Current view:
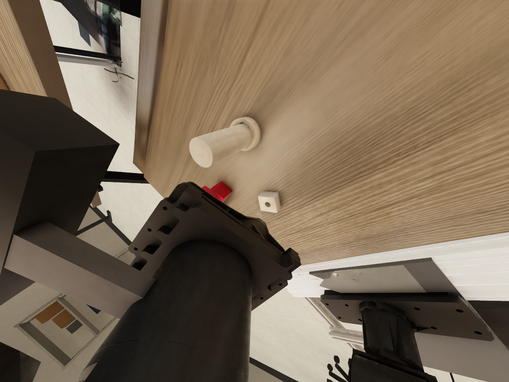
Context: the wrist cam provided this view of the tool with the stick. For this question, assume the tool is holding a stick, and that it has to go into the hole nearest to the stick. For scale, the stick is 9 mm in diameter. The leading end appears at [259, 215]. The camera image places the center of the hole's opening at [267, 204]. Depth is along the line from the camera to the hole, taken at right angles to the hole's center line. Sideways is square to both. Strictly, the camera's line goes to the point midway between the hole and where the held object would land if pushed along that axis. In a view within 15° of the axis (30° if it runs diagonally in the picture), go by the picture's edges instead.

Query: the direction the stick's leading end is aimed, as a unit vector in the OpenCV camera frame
[0.16, -0.25, 0.95]
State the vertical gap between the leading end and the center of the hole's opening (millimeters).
26.3 mm
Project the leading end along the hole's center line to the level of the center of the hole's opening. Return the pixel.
[266, 205]
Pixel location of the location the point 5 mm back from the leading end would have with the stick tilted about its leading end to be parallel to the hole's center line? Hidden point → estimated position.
[257, 217]
